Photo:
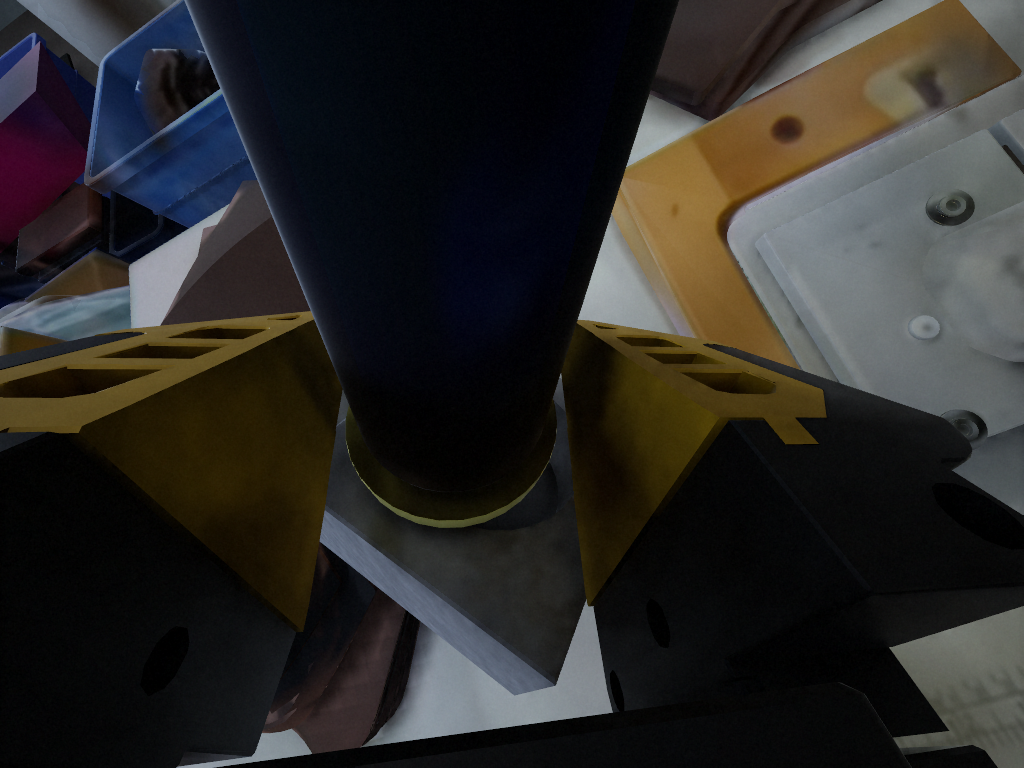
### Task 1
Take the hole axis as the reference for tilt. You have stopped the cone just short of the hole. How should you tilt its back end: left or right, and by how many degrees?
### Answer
Right, 2°
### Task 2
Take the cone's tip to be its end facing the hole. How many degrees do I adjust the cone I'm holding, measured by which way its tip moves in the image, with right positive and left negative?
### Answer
-2°
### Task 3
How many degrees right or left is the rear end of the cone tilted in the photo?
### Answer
2° left.
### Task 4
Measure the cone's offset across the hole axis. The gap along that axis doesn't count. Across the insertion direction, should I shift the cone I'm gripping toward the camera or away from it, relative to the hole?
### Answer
I should shift it away from the camera.
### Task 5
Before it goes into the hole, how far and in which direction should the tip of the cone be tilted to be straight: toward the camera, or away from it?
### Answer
12° toward the camera
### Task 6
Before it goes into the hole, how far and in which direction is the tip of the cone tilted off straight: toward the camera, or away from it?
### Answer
12° away from the camera
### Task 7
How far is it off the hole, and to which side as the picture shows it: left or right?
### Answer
13.7 mm to the left
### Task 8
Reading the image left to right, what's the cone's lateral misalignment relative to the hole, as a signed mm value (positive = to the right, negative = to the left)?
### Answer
-13.7 mm
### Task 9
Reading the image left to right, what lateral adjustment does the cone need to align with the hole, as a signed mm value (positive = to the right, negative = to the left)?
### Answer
+13.7 mm
